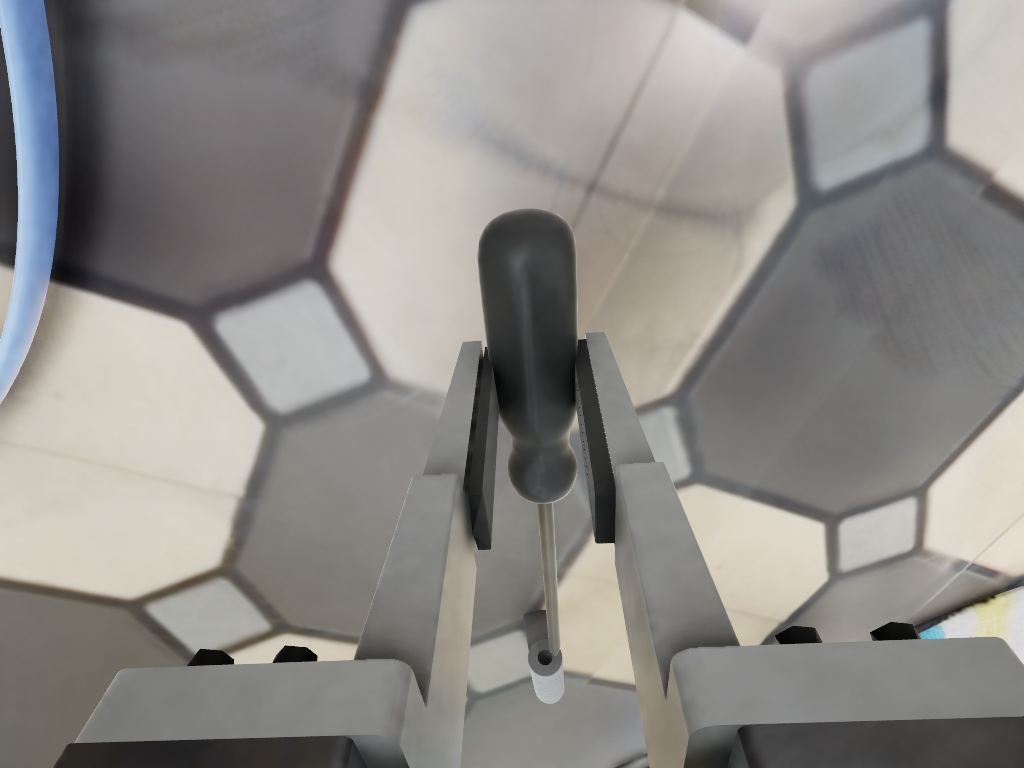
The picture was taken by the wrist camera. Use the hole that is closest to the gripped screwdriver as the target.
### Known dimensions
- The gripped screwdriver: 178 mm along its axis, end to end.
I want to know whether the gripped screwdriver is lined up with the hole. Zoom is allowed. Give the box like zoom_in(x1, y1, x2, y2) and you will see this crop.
zoom_in(500, 590, 600, 690)
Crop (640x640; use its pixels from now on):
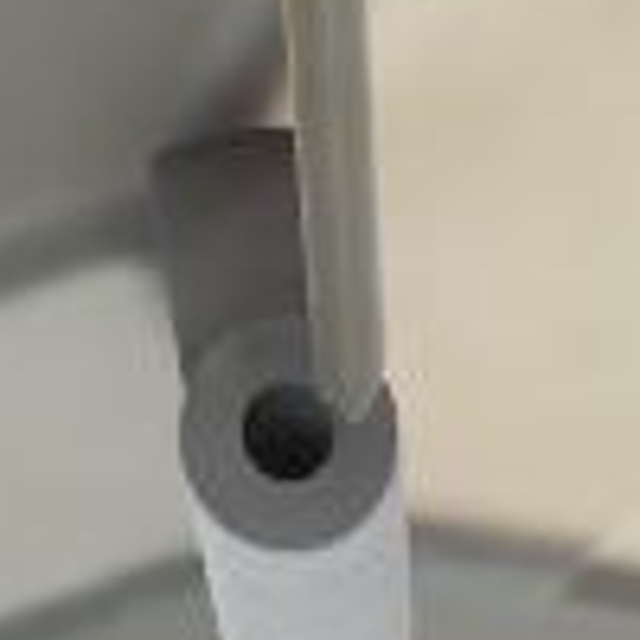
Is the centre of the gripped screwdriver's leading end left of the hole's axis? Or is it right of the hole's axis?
right
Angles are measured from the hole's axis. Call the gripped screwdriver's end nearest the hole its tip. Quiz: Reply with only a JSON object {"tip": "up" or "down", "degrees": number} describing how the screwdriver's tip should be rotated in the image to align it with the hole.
{"tip": "up", "degrees": 7}
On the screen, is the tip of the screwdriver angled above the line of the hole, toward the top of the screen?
No
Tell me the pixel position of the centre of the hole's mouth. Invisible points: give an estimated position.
(288, 431)
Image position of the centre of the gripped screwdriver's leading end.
(355, 413)
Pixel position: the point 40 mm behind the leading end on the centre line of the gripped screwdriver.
(332, 95)
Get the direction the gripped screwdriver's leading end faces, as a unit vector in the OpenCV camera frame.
[0.08, 0.74, 0.66]
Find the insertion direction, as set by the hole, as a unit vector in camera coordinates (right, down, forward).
[0.09, 0.66, 0.75]
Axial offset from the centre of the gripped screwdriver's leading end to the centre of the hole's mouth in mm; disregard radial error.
Can't tell exactly when looking along the axis: probably 0 to 18 mm. A look from the side would help.
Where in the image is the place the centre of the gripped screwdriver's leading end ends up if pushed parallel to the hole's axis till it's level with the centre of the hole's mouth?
(357, 430)
